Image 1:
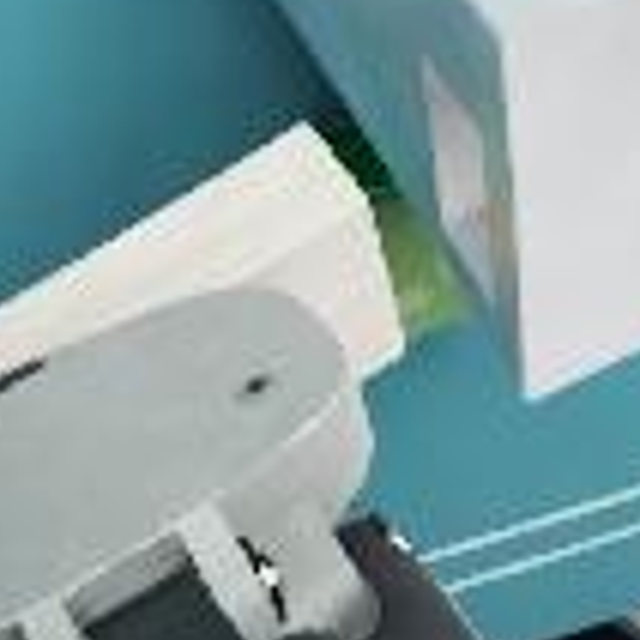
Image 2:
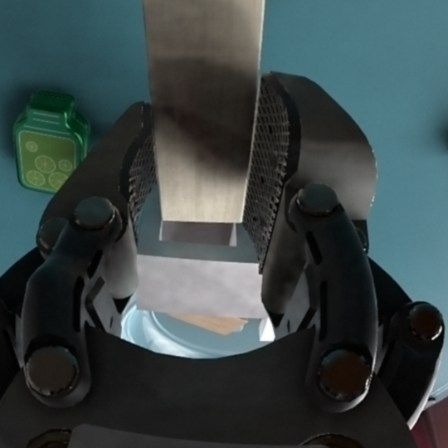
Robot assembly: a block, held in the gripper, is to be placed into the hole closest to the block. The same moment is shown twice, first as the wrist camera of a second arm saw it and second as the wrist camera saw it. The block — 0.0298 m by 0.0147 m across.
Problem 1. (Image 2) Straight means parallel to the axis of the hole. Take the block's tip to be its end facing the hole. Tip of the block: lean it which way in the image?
Left

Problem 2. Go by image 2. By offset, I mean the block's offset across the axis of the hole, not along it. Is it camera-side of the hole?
Yes.

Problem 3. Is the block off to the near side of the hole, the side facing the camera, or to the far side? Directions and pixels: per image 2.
near

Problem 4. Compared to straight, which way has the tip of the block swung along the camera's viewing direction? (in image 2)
Away from the camera
